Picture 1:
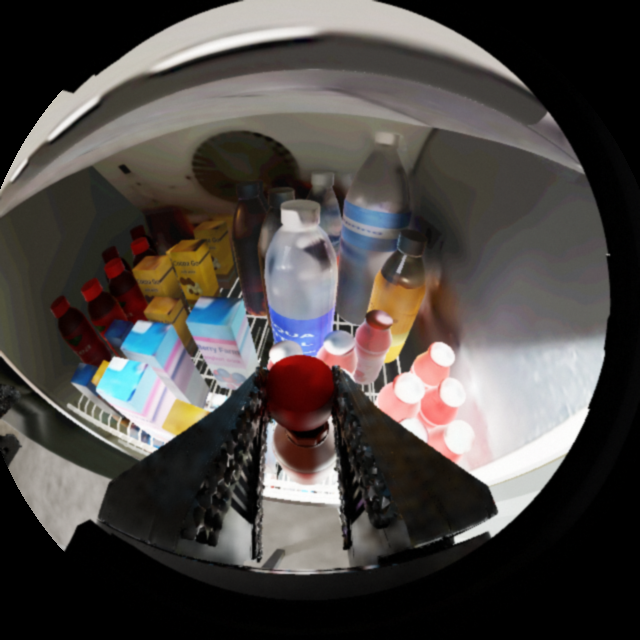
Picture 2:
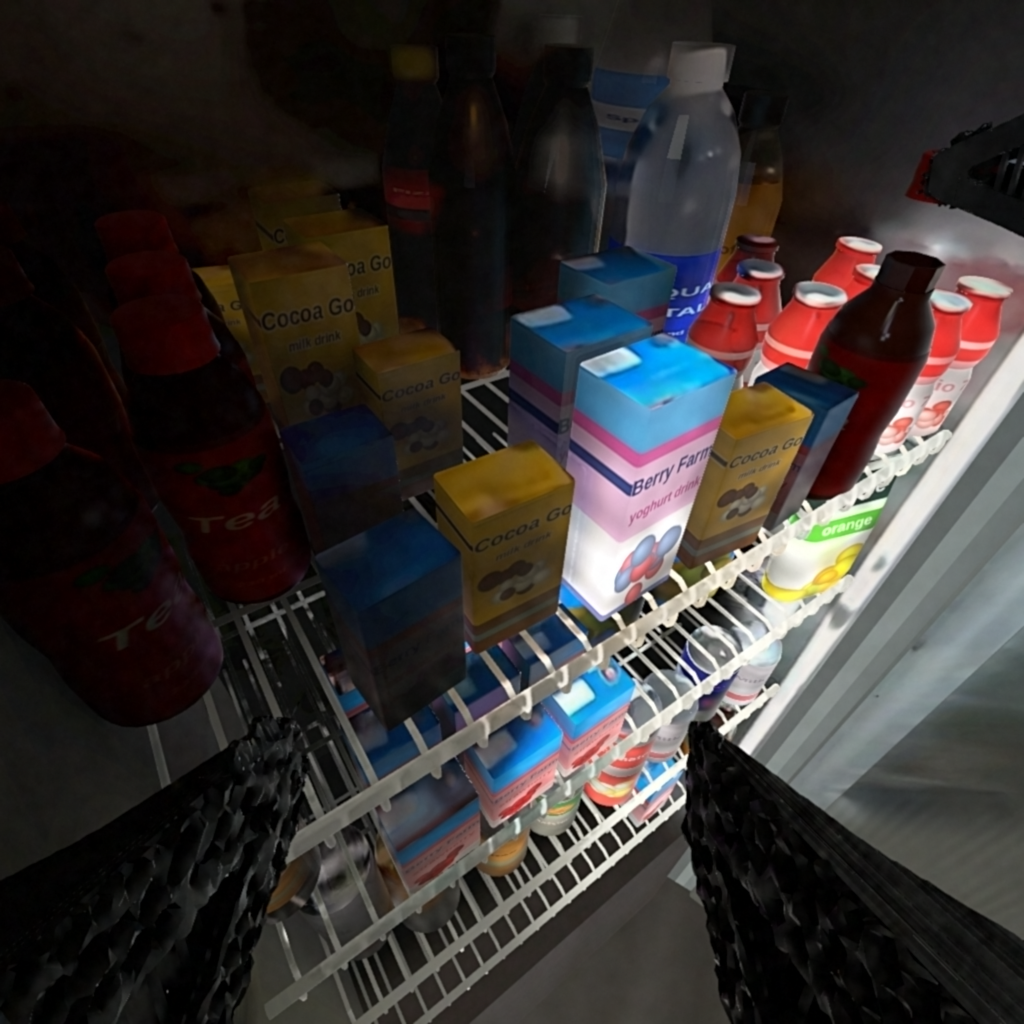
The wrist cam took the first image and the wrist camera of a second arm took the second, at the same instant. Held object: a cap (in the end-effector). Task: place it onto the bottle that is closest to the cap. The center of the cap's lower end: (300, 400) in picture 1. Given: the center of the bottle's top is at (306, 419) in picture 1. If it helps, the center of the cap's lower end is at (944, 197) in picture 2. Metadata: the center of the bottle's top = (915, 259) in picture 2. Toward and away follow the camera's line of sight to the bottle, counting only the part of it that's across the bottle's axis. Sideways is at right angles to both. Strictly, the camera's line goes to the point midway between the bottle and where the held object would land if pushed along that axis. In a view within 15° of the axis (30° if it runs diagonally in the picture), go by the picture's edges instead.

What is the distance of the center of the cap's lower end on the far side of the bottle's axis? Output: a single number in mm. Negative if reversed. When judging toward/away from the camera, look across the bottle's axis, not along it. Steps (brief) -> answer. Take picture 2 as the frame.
Picture 2: lower end at (944, 197), bottle at (915, 259)
Picture 1: lower end at (300, 400), bottle at (306, 419)
Let g be the gap along the axis, d the offset away from picture 2's camera, and s the offset to the right in picture 2
s ≈ -0.3 mm
In picture 2 it looks 24.6 mm out along the axis: 0.97 g + 0.26 d = 24.6
In picture 1 it looks -2.2 mm across the axis (right is positive): 0.97 d + 0.23 s = -2.2
Solving: g = 25.9 mm, d = -2.2 mm
Answer: -2.2

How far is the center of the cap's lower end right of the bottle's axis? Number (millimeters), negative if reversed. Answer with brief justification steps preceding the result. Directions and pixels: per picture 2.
Lower end at (944, 197), bottle at (915, 259)
Gap along the axis ≈ 26.1 mm
Pushed straight on, it lands at (913, 260)
Its miss has a component of 0.8 px left
Scale that way ≈ 2.44 px/mm
Offset = 0.8 / 2.44 = 0.3 mm
Answer: -0.3

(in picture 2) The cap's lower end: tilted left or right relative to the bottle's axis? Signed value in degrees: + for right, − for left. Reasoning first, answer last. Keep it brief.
Lower end at (944, 197)
10 mm back along its center line: (956, 170)
If it were straight, that would be at (957, 171)
The difference has a component of 1.7 px left
At about 2.74 px/mm, that's 1.7 / 2.74 = 0.6 mm
Its top leans asin(0.6 / 10) = 3° that way, so its lower end points right
Answer: 3

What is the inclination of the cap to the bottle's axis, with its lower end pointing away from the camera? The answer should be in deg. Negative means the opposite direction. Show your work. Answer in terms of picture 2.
If it were straight, the cap would be seen about 79° from end-on
It's seen about 81° from end-on
Its top leans 81 - 79 = 2° away from the camera, so its lower end points towards the camera
Answer: -2
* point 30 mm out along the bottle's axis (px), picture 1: (305, 395)
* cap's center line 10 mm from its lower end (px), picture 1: (300, 388)
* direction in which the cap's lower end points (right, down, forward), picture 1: [-0.04, 0.75, 0.66]
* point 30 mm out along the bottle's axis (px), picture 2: (951, 186)
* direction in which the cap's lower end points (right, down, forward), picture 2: [0.01, 0.77, 0.64]
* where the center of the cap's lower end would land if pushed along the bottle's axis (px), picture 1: (302, 420)

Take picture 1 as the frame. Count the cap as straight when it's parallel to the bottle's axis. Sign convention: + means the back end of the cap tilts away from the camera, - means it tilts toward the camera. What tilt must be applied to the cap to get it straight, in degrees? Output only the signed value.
-4

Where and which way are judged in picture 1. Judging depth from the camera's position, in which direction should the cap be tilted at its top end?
Toward the camera's position
